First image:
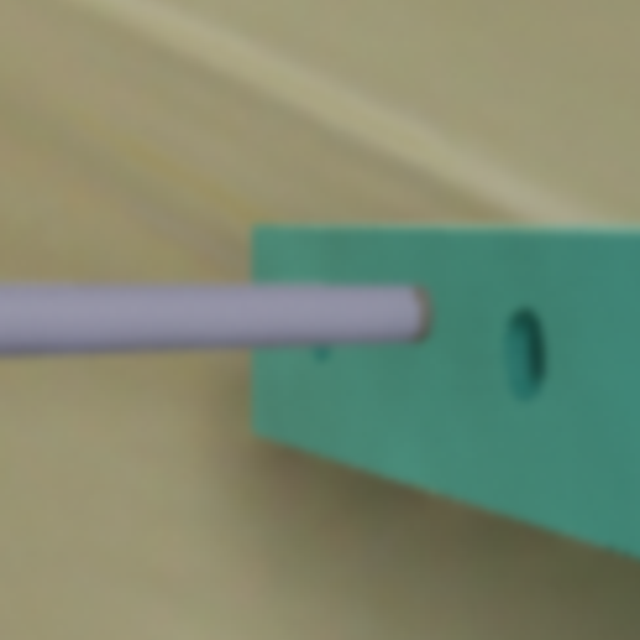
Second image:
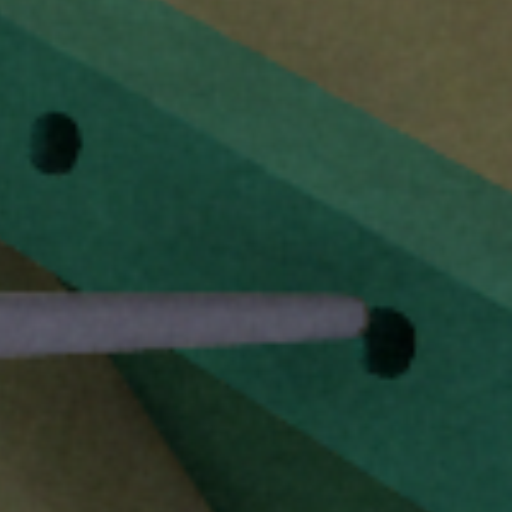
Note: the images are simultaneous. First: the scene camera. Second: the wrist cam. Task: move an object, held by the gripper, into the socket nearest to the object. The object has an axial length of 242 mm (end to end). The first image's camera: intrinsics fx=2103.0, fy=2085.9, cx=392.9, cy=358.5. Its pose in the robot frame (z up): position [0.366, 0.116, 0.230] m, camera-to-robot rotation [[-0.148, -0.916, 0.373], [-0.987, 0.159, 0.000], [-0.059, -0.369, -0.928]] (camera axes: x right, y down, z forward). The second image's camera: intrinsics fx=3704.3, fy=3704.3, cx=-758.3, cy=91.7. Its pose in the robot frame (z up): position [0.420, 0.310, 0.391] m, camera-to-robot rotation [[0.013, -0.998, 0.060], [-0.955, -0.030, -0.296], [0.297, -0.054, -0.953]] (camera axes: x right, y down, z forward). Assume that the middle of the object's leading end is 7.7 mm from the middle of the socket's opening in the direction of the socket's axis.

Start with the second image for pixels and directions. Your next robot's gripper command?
Move the object 2.5 mm down in the image and 1.8 mm away from the camera. Then push it straight in.
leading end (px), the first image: (423, 313)
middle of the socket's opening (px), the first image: (524, 355)
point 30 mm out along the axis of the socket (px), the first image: (99, 365)
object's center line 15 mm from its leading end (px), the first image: (210, 317)
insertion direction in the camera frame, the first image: [0.93, -0.02, 0.36]
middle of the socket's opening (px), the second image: (384, 343)
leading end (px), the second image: (352, 316)
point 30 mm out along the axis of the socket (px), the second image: (189, 348)
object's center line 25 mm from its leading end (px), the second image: (188, 320)
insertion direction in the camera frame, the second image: [0.77, 0.03, 0.64]
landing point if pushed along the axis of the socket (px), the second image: (400, 315)
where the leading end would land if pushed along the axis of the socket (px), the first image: (526, 311)

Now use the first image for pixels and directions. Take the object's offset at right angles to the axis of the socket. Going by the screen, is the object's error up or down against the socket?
The error is up on the screen.

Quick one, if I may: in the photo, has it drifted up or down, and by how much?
Up, 3.0 mm
